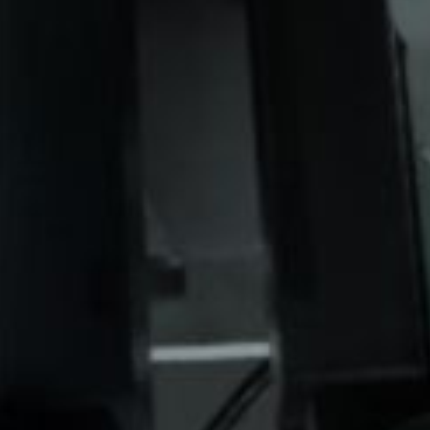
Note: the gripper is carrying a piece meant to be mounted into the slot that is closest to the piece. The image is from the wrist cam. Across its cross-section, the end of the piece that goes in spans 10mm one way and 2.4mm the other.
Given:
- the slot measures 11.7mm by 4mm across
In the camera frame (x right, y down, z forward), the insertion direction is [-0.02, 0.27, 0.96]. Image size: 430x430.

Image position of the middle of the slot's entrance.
(121, 279)
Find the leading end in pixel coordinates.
(215, 249)
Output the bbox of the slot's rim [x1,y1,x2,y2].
[57, 254, 185, 304]
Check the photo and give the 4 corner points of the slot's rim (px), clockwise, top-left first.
(57, 259), (184, 254), (185, 298), (57, 304)
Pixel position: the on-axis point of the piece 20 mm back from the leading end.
(202, 154)
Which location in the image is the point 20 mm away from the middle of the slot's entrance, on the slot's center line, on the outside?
(108, 261)
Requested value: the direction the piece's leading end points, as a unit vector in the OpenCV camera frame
[0.02, 0.51, 0.86]
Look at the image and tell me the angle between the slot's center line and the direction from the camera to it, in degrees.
5
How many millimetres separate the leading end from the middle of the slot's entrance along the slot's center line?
Hard to tell when looking along the axis: roughly 15 to 33 mm. A look from the side would settle it.
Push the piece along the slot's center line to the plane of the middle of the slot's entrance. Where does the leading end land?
(216, 268)
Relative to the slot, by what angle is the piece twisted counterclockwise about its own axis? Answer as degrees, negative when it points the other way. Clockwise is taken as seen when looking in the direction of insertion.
-1
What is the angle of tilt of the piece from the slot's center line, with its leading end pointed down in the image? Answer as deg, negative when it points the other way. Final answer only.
15
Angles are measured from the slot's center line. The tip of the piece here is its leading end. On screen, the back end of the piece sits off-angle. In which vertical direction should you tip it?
Down
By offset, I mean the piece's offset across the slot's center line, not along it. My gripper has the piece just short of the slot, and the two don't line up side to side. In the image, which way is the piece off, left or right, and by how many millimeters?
Right, 9 mm
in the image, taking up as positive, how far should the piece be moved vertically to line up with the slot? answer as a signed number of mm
-1 mm
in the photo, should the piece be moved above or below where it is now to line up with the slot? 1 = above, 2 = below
2
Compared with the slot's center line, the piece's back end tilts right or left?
Left
